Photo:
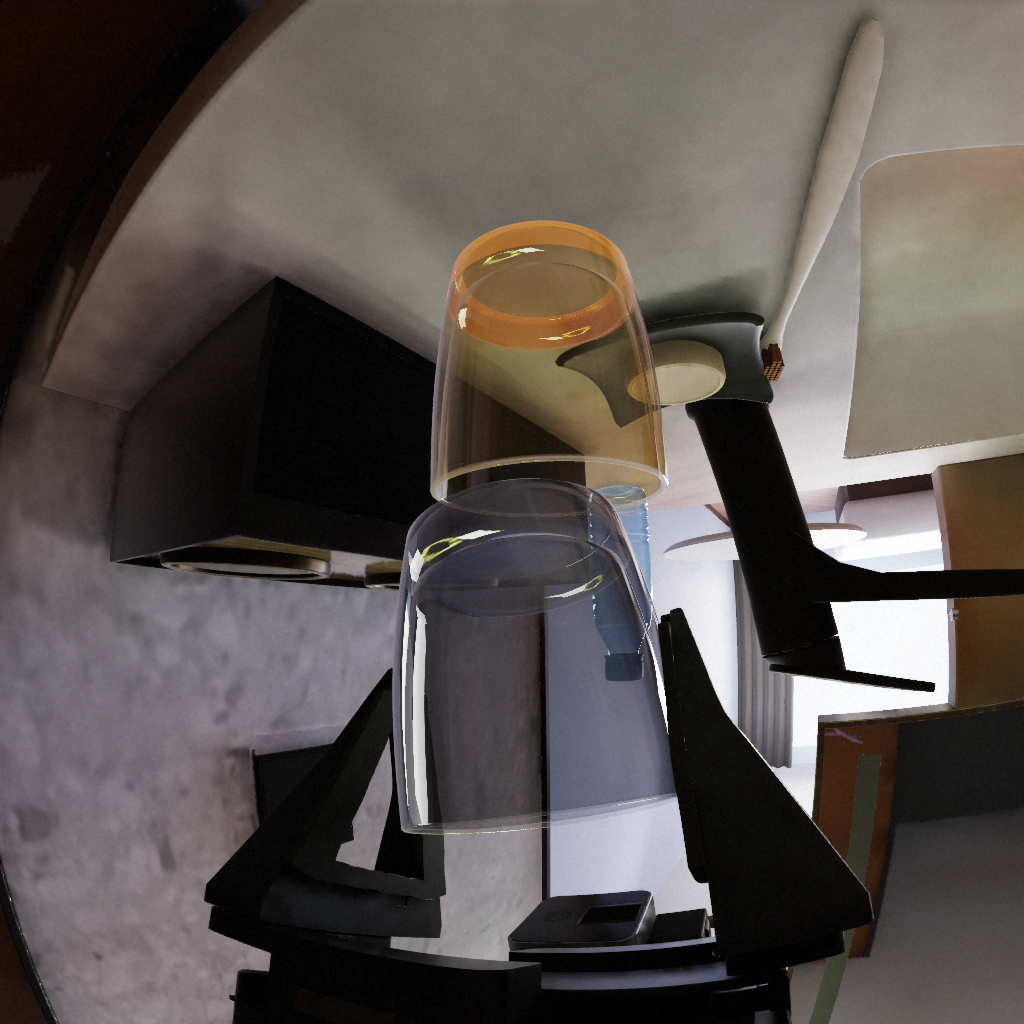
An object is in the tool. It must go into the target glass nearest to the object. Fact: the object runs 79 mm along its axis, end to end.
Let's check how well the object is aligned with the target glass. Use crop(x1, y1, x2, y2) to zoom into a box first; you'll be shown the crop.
crop(230, 350, 820, 940)
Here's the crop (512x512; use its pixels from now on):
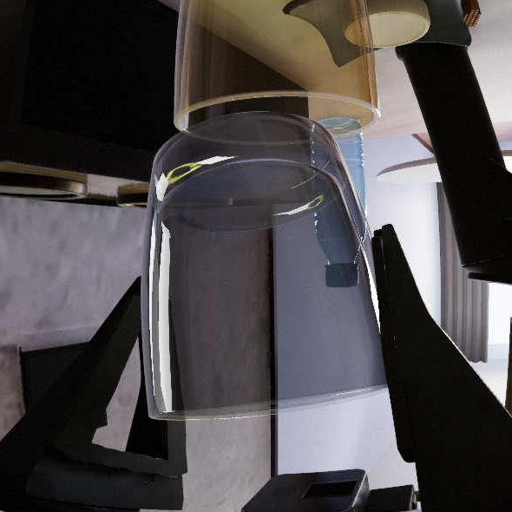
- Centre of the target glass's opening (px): (277, 125)
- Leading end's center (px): (245, 162)
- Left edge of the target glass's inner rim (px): (180, 128)
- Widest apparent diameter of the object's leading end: 184 px
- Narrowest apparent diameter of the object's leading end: 91 px
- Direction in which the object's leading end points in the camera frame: [-0.11, -0.84, 0.52]
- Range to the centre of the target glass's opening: 15.7 cm
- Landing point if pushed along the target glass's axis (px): (245, 124)
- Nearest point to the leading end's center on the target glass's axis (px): (278, 162)
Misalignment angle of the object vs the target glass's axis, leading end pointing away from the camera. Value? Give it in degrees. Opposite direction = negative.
20
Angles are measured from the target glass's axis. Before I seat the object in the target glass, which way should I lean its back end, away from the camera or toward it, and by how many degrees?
Away from the camera, by 20 degrees.
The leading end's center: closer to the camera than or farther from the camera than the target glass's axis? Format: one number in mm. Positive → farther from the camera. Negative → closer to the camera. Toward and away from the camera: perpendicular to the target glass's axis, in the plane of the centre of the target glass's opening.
-3.0
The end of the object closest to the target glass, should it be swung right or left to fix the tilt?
It should be swung right.
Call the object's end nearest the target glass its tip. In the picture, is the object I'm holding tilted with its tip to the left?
Yes
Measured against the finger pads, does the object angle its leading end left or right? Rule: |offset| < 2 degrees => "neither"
neither
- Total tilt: 21 degrees
